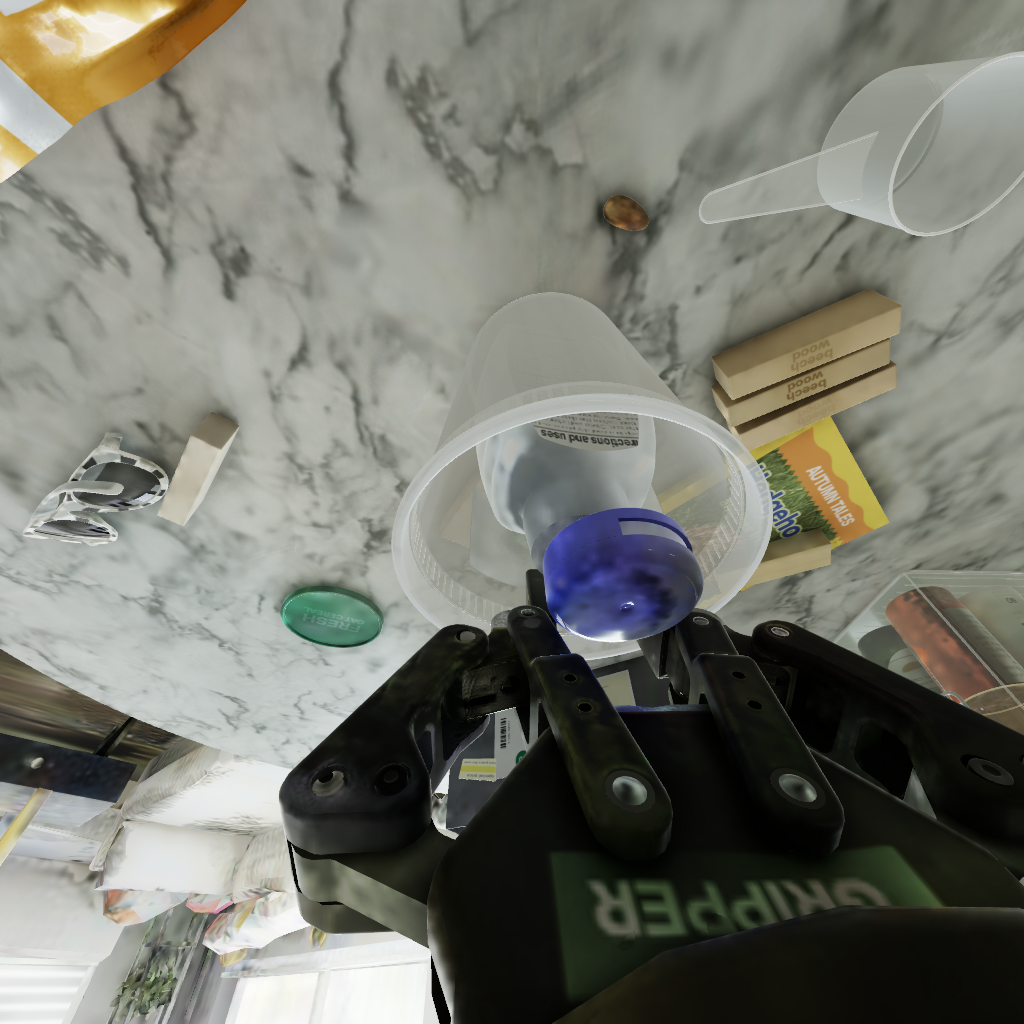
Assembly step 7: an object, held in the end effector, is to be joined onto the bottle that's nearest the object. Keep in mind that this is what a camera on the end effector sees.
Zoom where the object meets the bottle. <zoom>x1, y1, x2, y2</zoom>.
<zoom>480, 340, 800, 660</zoom>
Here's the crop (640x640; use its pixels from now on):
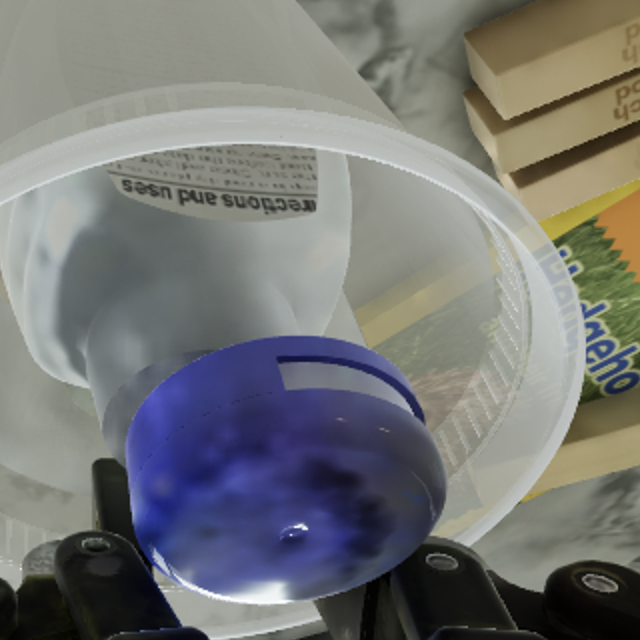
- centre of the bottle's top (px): (204, 424)
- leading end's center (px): (269, 440)
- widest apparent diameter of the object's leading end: 296 px
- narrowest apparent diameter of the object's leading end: 185 px
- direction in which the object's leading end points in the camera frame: [-0.03, -0.68, 0.73]
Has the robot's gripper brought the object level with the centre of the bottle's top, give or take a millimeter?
no
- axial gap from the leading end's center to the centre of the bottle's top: 7.7 mm
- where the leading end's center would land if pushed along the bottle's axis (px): (259, 400)
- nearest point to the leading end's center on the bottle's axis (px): (211, 463)
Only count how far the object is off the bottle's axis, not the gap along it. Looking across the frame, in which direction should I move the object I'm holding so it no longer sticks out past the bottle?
To the left.
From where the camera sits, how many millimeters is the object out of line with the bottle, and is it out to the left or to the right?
8.5 mm, to the right
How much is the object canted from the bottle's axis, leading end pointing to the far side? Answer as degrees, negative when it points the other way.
-1
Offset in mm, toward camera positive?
2.8 mm
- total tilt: 1 deg
